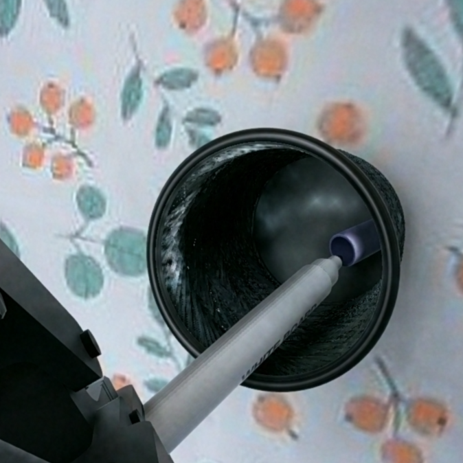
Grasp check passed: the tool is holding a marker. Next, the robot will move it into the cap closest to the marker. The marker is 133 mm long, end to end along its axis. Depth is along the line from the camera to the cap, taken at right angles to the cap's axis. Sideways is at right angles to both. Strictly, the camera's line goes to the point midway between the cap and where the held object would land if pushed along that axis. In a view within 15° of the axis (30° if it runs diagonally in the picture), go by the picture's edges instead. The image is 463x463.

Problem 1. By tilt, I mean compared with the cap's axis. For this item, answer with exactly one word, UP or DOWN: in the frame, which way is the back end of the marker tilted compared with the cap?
DOWN
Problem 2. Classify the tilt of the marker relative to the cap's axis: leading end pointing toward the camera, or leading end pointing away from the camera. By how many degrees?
12.8° away
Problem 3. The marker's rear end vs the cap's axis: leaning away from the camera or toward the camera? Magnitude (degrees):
12.8° toward
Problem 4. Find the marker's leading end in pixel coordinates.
(341, 257)
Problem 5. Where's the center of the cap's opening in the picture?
(342, 250)
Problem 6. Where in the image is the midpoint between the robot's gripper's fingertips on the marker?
(116, 456)
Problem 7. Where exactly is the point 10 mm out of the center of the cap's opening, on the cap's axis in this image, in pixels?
(327, 257)
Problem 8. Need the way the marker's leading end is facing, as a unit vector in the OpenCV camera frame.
[0.53, -0.33, 0.78]
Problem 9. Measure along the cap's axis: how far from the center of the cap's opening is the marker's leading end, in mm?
3.0 mm
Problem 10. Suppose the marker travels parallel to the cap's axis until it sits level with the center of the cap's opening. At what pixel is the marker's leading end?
(345, 254)
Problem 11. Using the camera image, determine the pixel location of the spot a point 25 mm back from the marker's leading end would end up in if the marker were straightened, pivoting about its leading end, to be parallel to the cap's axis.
(302, 276)
